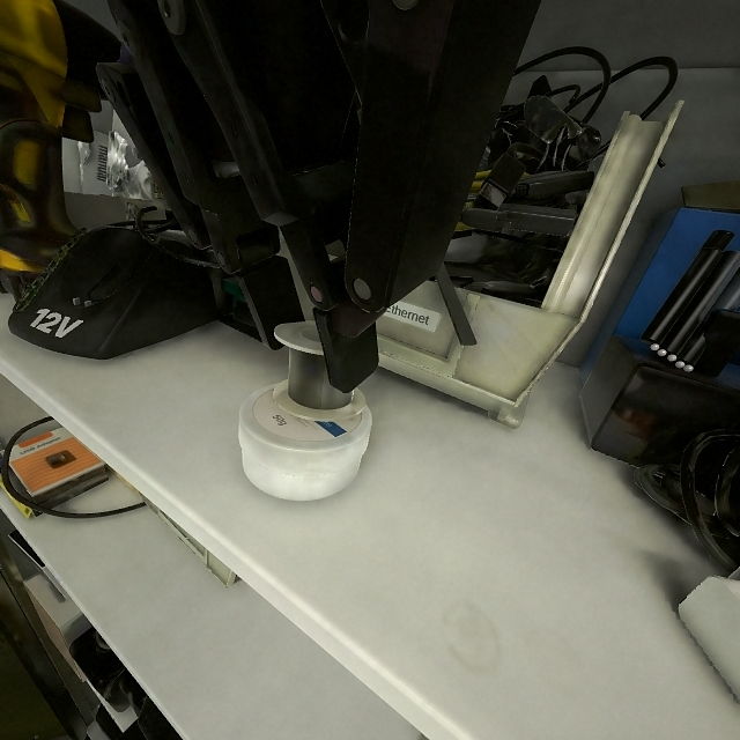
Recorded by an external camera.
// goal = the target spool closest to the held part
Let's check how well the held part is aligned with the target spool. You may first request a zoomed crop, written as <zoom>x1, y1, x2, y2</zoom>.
<zoom>220, 300, 450, 530</zoom>
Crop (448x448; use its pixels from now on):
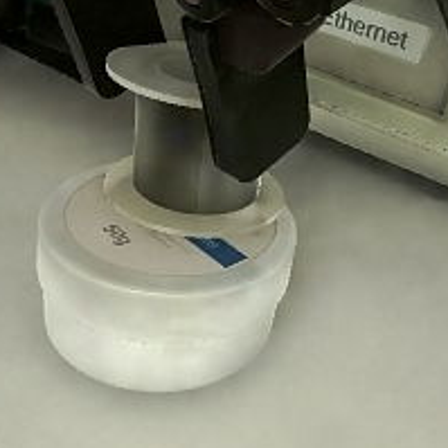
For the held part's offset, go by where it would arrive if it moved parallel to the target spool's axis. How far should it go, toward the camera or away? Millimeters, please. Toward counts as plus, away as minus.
+8.9 mm
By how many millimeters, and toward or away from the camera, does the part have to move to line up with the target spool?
8.9 mm toward the camera.
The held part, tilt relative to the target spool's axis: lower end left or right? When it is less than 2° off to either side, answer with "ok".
ok
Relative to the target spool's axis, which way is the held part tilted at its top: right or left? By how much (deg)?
0°
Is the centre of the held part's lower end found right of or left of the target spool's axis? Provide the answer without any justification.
Right
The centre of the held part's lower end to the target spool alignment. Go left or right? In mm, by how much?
4.4 mm left
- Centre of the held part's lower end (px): (196, 189)
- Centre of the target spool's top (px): (175, 212)
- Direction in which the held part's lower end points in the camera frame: [-0.17, 0.90, 0.40]
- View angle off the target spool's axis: 57°
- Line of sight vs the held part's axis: 60°
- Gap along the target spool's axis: 1.3 mm
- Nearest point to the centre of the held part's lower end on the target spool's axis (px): (175, 207)
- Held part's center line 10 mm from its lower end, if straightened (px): (200, 155)
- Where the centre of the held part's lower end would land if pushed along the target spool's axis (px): (195, 194)
